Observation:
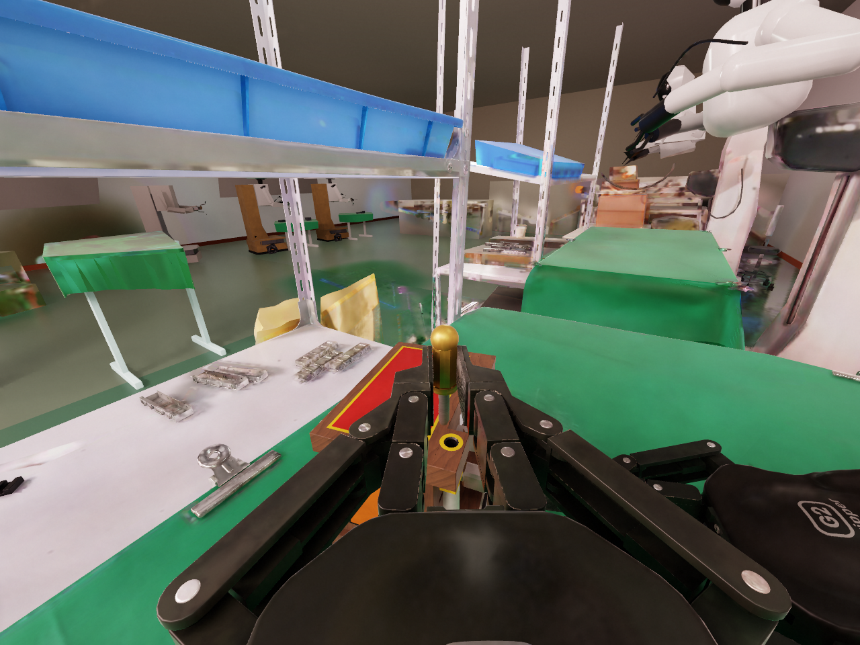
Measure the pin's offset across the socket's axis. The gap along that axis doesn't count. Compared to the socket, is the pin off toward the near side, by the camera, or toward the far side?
Toward the far side, 5.6 mm.
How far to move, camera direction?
5.6 mm toward the camera.
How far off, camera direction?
5.6 mm too far from the camera.
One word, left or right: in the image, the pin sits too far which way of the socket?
left
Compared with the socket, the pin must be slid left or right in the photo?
Right
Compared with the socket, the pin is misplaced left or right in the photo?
Left
